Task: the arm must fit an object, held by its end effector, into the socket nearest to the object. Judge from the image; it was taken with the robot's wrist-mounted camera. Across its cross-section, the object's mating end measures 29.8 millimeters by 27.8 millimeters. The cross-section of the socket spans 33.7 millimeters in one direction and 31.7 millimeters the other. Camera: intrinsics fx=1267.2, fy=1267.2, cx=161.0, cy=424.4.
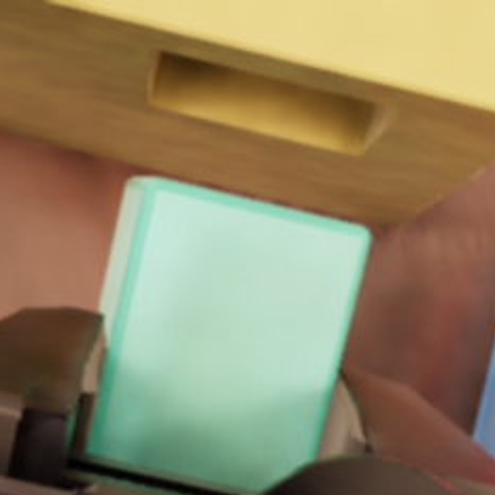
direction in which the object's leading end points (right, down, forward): [0.23, -0.96, -0.17]
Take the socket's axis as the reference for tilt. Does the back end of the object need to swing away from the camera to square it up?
No
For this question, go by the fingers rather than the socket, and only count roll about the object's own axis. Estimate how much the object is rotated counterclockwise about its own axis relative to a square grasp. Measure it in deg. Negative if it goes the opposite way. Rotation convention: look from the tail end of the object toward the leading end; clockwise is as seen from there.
-8
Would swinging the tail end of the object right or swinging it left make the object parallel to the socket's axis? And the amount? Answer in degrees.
0 deg
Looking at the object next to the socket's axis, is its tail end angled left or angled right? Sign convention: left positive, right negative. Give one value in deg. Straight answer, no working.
0
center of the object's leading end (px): x=243, y=198
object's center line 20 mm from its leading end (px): x=208, y=343
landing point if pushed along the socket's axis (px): x=269, y=92
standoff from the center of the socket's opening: 14.7 mm
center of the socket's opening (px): x=264, y=107
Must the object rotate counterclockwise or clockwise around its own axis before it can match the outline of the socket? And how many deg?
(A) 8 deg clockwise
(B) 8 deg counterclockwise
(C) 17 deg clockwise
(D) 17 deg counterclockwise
B
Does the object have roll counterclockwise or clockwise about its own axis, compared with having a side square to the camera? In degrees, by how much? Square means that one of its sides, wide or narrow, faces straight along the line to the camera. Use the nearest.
11 deg clockwise
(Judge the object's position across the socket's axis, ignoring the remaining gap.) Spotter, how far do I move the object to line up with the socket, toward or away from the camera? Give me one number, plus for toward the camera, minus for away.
-8.5 mm
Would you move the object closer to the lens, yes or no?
No
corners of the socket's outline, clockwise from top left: x=148, y=47, x=403, y=109, x=360, y=157, x=147, y=105
